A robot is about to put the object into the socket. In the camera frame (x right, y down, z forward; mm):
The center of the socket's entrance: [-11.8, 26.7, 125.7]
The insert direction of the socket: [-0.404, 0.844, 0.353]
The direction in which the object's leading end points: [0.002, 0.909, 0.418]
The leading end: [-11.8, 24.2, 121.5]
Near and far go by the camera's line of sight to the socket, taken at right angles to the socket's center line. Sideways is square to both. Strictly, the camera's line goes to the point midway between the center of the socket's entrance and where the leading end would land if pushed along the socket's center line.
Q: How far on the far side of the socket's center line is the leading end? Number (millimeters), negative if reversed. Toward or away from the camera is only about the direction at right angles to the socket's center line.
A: -3

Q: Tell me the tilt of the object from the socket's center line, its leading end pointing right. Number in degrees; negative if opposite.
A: 23

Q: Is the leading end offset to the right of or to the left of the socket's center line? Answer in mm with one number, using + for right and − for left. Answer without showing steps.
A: -1

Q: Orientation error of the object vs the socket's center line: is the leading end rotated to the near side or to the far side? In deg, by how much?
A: far side, 6°
